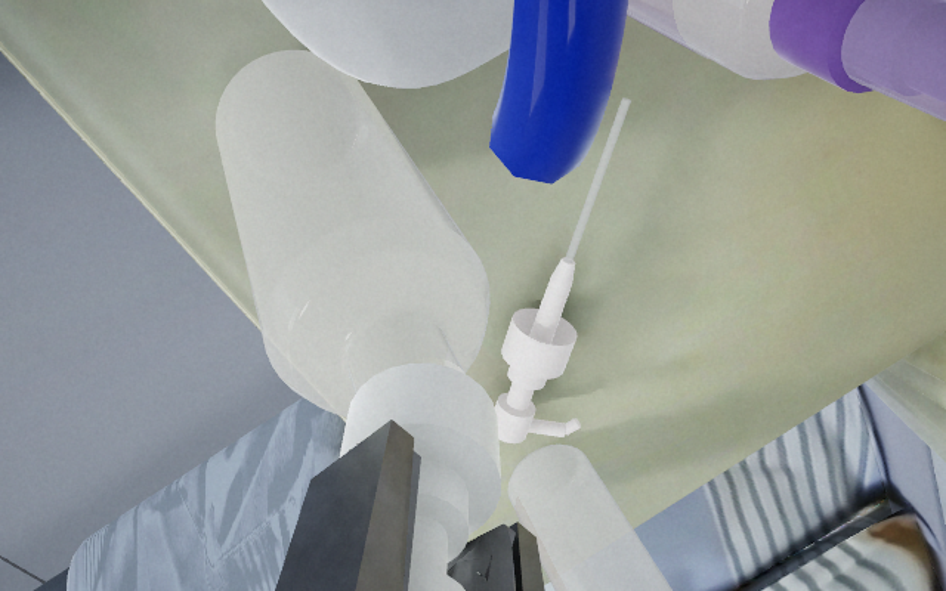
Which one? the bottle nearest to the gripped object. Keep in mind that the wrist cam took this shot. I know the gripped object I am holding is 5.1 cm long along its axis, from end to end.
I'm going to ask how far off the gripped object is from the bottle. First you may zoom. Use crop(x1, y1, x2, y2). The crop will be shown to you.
crop(210, 240, 500, 530)
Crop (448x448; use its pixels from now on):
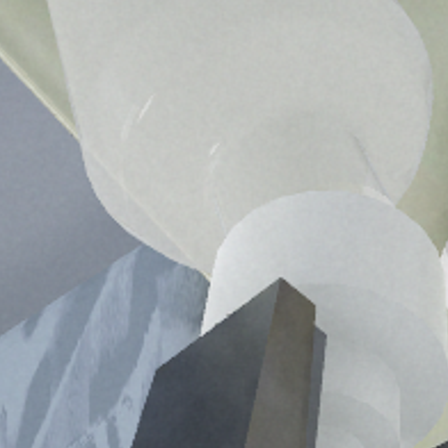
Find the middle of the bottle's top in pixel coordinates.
(290, 181)
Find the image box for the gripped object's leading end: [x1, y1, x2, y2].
[213, 188, 445, 367]
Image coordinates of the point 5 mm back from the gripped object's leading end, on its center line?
(326, 313)
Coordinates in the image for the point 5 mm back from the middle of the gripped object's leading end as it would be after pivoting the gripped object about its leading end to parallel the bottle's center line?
(342, 313)
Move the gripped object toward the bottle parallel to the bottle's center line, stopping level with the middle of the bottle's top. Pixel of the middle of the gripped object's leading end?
(285, 181)
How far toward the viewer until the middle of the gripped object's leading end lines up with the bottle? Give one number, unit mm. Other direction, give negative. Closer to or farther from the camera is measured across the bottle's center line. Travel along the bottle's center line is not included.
0
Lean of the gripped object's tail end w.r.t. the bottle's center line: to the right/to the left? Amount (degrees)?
19° left
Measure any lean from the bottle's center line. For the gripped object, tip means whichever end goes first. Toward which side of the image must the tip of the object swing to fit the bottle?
Left
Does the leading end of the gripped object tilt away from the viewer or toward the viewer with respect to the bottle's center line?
Away
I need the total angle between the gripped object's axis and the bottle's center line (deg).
21
